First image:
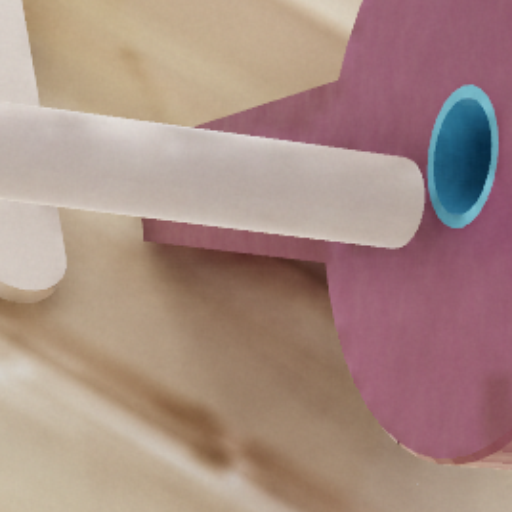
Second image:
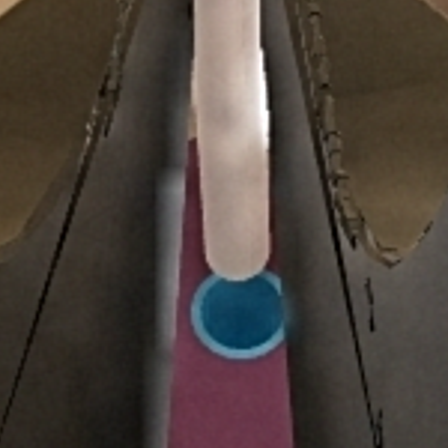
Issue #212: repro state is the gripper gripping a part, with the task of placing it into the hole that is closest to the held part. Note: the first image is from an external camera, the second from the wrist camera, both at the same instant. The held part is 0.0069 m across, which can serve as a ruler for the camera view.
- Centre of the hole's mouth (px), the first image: [462, 156]
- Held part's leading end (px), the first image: [403, 203]
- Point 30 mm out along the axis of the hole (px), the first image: [101, 113]
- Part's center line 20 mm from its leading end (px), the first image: [170, 172]
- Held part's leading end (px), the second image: [237, 252]
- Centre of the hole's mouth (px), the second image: [242, 310]
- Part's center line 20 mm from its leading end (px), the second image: [232, 145]
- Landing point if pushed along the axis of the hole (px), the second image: [237, 267]
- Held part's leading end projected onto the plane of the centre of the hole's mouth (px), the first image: [436, 207]
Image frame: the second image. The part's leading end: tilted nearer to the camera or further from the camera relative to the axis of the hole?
Further
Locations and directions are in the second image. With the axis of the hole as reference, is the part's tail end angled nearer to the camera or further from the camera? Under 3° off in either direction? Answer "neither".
neither
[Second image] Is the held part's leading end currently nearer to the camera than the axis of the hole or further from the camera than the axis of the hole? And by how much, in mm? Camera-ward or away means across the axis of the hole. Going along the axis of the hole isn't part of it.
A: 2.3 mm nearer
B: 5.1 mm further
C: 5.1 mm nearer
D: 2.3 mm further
B
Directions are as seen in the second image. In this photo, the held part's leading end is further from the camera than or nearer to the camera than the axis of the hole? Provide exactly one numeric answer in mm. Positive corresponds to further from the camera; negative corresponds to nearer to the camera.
5.1
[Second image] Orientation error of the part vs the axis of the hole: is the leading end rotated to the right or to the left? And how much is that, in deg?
1° right
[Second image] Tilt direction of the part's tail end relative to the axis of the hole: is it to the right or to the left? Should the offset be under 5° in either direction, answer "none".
none
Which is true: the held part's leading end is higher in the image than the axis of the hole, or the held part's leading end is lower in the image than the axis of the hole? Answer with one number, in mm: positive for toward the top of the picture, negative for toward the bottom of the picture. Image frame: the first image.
-4.1
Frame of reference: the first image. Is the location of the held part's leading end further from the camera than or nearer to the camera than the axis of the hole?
Further
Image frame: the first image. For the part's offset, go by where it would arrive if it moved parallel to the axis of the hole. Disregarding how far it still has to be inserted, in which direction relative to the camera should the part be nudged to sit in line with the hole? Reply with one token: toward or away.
toward
